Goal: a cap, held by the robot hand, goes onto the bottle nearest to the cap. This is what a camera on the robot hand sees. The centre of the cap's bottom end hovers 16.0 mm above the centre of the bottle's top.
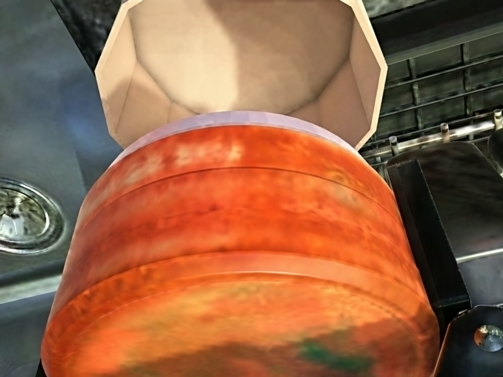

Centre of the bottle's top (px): (241, 101)
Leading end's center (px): (240, 224)
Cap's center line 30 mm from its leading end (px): (243, 341)
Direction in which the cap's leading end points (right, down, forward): [-0.04, -0.71, 0.70]
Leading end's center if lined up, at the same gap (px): (241, 145)
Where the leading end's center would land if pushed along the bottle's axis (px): (240, 178)
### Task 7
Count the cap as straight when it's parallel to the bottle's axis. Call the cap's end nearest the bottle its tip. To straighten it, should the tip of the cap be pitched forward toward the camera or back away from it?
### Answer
The tip should be pitched back away from the camera.
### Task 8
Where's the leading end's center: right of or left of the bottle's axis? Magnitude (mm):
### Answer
Left, 0.1 mm
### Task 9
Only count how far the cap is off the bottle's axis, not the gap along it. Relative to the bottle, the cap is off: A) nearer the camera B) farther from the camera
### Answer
B
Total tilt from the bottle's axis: 3 degrees
